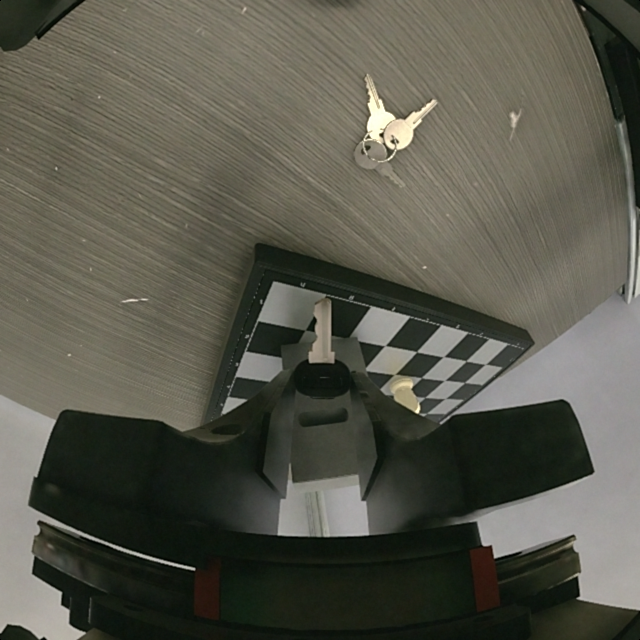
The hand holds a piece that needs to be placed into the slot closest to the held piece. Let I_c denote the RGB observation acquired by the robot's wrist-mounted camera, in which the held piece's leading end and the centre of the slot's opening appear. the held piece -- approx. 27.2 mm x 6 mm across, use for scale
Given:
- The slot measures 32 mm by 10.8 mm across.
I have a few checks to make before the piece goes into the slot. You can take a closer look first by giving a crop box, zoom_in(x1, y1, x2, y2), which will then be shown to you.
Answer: zoom_in(210, 290, 420, 500)
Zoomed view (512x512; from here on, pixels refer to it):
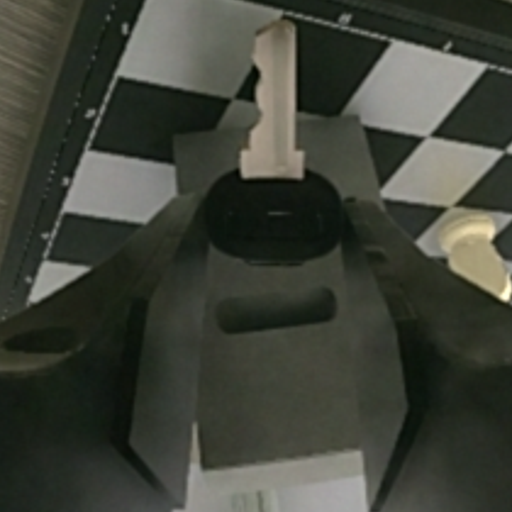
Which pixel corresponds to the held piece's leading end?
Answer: [274, 256]
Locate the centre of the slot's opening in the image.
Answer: [276, 310]
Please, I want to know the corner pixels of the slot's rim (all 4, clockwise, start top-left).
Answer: [213, 299], [333, 284], [340, 320], [217, 336]
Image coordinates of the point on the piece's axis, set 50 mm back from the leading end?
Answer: [271, 89]
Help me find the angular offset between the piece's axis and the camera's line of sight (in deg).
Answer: 31°
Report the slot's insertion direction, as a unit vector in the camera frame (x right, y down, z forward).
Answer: [0.02, 0.69, 0.73]
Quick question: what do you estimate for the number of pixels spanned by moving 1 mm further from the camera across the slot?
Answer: 3.4
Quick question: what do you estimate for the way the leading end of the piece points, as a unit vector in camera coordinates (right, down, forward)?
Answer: [0.02, 0.71, 0.71]
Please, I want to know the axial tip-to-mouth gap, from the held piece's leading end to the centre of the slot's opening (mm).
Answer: 42.9 mm
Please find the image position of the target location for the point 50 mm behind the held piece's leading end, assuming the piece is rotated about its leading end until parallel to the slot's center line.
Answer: [270, 96]
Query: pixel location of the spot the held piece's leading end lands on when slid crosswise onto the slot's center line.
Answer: [275, 224]
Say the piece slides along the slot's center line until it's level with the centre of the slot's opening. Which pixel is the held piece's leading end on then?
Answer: [275, 338]
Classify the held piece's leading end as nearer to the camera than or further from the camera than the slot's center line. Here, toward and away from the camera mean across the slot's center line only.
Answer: nearer
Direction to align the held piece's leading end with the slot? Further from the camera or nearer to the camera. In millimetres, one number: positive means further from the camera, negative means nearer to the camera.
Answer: 8.0
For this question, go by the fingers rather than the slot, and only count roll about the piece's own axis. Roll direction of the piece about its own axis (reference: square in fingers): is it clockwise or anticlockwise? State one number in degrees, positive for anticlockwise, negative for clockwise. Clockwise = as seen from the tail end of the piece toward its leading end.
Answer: -2
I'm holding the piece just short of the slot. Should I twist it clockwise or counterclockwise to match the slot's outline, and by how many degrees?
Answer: Counterclockwise, 10 degrees.
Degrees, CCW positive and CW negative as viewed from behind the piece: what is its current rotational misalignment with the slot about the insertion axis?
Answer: -10°
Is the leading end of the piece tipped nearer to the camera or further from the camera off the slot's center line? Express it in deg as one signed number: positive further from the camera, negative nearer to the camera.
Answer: -2
